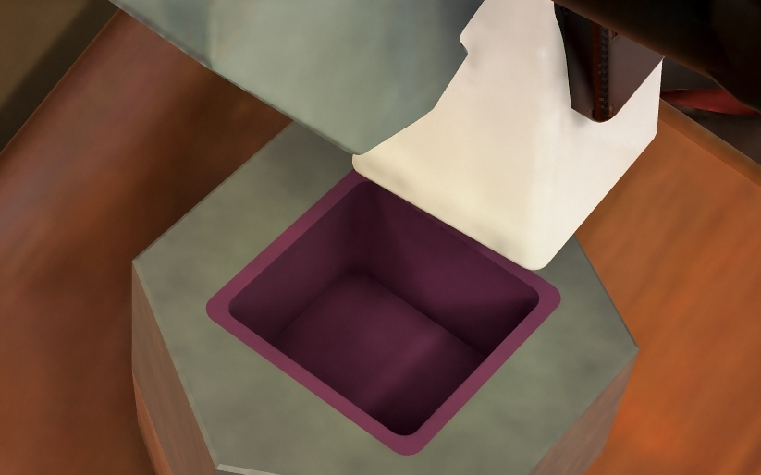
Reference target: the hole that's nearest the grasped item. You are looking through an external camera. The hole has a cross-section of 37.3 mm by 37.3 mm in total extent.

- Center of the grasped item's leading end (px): (504, 151)
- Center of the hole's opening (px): (385, 302)
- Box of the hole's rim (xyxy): [221, 176, 545, 441]
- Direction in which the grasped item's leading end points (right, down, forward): [0.01, 0.58, 0.81]

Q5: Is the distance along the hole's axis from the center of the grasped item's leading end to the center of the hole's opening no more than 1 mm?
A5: No
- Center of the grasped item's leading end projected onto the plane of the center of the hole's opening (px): (480, 254)
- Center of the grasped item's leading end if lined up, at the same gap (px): (403, 200)
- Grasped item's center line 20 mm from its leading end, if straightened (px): (525, 61)

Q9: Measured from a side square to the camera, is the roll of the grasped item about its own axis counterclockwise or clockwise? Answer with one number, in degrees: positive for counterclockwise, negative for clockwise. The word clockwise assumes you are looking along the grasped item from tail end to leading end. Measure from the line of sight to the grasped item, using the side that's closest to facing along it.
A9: -29

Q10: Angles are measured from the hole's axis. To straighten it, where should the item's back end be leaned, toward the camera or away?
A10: It should be leaned away from the camera.

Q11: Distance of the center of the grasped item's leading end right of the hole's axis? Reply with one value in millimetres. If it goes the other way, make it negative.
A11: 14

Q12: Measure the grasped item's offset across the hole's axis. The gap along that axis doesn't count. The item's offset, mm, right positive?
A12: 14 mm

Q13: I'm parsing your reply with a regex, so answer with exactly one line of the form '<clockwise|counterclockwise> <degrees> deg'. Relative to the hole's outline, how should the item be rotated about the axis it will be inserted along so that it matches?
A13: clockwise 2 deg

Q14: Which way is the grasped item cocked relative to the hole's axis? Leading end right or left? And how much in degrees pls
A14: 5 degrees right

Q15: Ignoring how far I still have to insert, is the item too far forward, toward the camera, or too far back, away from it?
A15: It's too far back.
